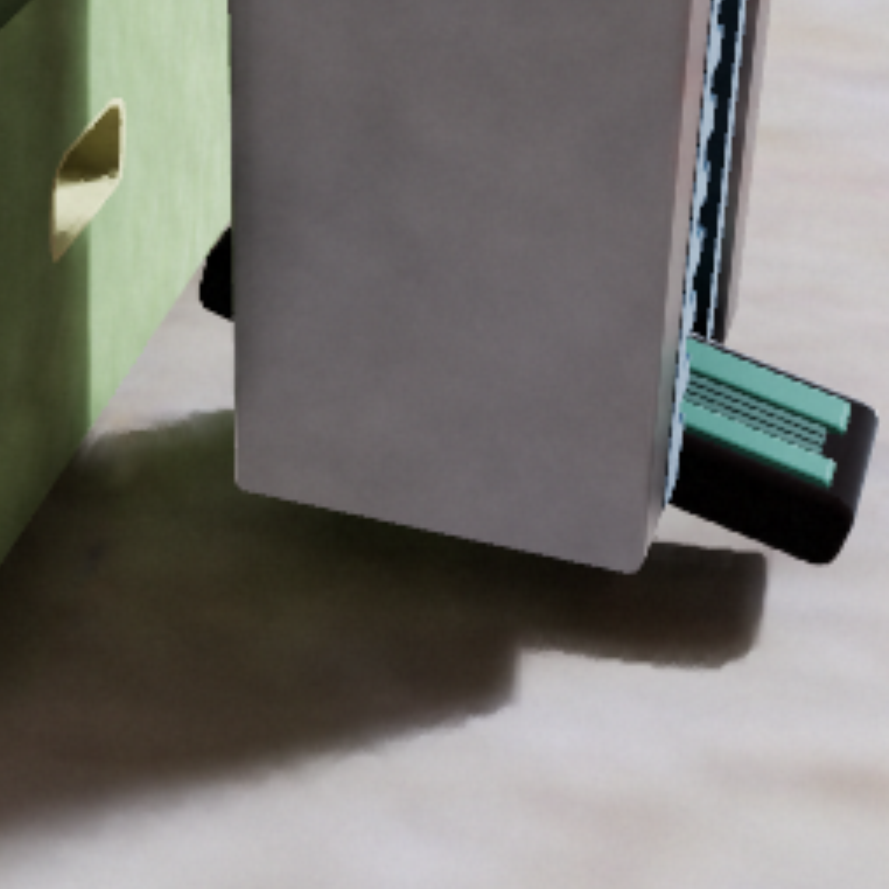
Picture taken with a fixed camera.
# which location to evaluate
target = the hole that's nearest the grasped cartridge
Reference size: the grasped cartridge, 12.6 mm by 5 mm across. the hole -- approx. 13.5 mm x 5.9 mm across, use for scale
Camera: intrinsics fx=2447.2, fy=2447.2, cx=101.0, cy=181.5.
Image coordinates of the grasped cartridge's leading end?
(232, 232)

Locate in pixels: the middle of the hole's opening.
(89, 173)

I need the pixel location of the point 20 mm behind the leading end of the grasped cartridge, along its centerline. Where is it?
(536, 357)

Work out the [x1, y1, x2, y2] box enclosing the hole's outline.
[54, 105, 121, 252]

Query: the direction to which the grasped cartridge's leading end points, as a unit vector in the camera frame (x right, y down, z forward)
[-0.90, -0.37, 0.23]

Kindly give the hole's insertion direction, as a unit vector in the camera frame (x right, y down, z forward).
[-0.95, -0.13, 0.27]

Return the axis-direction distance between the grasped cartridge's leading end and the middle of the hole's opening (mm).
9.4

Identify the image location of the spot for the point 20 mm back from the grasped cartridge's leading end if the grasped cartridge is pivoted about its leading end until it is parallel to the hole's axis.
(556, 277)

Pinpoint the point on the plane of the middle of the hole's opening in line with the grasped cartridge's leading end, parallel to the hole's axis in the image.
(88, 212)

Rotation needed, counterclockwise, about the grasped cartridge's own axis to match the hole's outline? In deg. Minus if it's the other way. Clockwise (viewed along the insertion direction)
-6.4

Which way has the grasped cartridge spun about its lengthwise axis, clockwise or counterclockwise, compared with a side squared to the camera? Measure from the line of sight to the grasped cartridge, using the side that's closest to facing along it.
Counterclockwise

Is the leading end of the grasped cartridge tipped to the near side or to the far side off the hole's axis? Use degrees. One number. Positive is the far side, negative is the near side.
-2.2

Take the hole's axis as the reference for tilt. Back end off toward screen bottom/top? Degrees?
Toward screen bottom, 14.3°

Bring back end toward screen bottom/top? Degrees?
Toward screen top, 14.3°

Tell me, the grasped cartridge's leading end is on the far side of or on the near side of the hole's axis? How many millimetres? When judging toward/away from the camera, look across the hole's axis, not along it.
0.9 mm to the far side

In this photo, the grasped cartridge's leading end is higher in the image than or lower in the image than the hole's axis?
Lower
